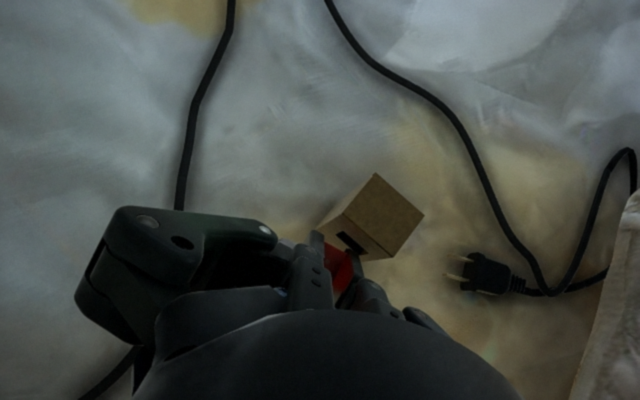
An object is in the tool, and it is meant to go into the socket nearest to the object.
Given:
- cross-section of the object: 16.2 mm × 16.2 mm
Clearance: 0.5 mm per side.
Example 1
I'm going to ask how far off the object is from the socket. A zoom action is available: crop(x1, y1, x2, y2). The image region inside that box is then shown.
crop(290, 200, 390, 300)
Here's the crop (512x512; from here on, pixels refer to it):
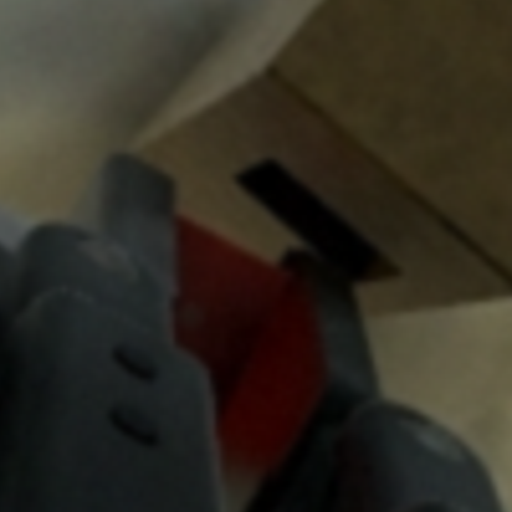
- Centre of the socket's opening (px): (314, 223)
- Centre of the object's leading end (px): (209, 246)
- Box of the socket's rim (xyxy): [229, 156, 407, 285]
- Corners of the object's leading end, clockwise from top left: (120, 216), (153, 195), (306, 279), (261, 293)
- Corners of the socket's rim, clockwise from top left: (229, 176), (271, 156), (407, 274), (353, 285)
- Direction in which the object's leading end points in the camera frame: [0.45, -0.84, 0.30]
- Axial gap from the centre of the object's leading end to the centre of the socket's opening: 10 mm
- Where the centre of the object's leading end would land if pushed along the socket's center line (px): (272, 169)

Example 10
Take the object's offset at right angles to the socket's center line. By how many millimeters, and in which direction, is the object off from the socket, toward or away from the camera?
6 mm toward the camera

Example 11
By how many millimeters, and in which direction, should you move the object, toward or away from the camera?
6 mm away from the camera

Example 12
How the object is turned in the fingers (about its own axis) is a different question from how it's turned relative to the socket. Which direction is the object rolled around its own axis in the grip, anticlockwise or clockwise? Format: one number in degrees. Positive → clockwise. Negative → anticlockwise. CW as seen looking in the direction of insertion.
-0.8

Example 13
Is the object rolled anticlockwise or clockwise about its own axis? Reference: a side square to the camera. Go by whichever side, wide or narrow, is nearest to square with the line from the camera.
Clockwise

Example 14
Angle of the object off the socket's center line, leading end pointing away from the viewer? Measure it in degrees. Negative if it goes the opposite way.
-0.1
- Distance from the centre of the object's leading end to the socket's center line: 9 mm
